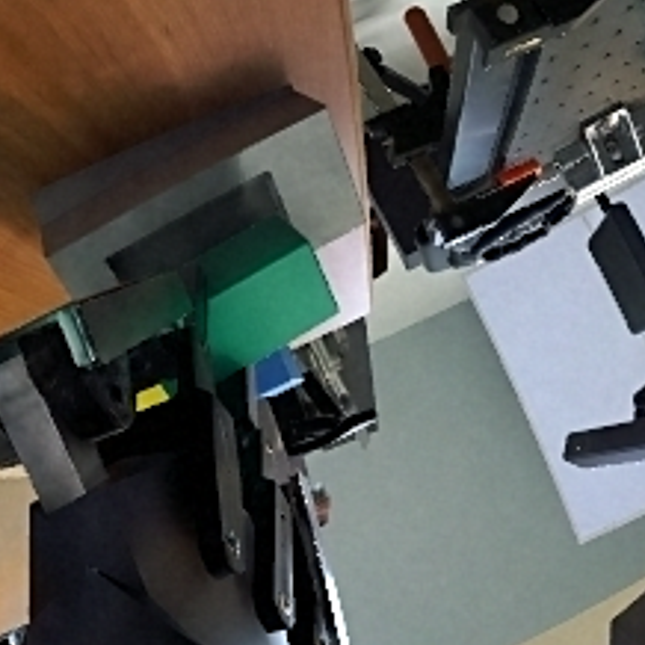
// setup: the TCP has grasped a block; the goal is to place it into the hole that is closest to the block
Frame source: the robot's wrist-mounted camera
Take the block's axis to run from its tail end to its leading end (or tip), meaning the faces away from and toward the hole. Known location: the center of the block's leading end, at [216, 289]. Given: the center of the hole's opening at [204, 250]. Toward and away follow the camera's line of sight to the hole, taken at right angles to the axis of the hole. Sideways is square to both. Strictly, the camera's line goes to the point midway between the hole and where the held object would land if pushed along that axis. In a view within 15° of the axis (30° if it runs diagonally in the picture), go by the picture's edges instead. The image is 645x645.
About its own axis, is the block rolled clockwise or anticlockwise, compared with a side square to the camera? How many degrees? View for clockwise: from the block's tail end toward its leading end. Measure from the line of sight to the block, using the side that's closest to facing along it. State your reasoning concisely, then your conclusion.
Across its leading end, its midline runs from [139, 334] to [292, 245]
Square to the camera, that would run from [142, 338] to [290, 241]
So it's rolled about 3° clockwise
Answer: 3° clockwise
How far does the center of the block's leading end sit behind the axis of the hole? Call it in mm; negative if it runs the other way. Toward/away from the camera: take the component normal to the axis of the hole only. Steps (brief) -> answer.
Leading end at [216, 289], hole at [204, 250]
Gap along the axis ≈ 3.5 mm
Pushed straight in, it lands at [213, 284]
Its miss has a component of 33.7 px away from the viewer
Scale that way ≈ 2.6 px/mm
Offset = 33.7 / 2.6 = 13.0 mm
Answer: 13.0
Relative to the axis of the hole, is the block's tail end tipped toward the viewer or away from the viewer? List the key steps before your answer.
Leading end at [216, 289]
20 mm back along its center line: [233, 315]
If it were straight, that would be at [235, 318]
The difference has a component of 3.7 px toward the viewer
At about 2.66 px/mm, that's 3.7 / 2.66 = 1.4 mm
Its tail end leans asin(1.4 / 20) = 4° that way, so its leading end points away from the viewer
Answer: Toward
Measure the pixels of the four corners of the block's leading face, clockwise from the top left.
[118, 302], [276, 210], [308, 277], [159, 364]
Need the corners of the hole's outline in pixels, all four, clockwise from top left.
[101, 260], [269, 169], [299, 242], [143, 327]
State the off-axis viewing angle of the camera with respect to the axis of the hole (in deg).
29
